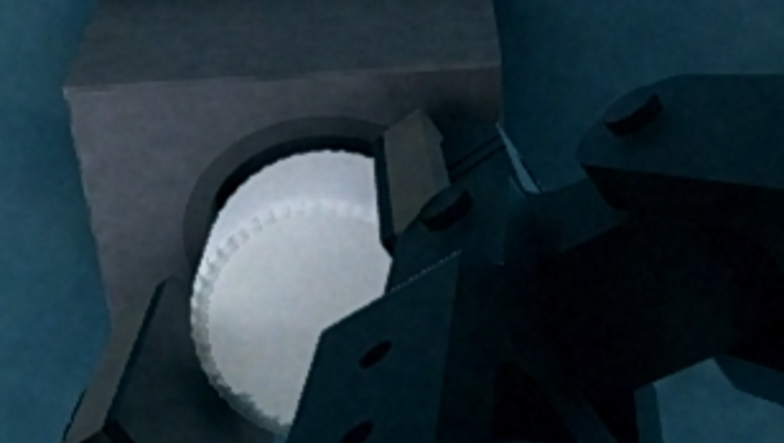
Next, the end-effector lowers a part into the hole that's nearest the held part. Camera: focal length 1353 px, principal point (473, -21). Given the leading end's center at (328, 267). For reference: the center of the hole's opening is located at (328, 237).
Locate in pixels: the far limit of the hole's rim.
(323, 331)

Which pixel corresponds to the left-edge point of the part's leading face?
(205, 262)

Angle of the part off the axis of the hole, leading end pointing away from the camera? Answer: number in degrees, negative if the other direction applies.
18

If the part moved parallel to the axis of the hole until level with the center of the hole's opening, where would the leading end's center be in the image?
(329, 240)

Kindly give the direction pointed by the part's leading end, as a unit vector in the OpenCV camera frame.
[-0.07, -0.15, 0.99]

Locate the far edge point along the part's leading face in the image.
(321, 382)

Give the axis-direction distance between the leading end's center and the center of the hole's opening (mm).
5.4

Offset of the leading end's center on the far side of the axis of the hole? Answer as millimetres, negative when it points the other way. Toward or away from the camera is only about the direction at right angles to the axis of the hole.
0.4

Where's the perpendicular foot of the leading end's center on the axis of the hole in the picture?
(327, 265)

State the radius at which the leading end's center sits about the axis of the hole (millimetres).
0.4
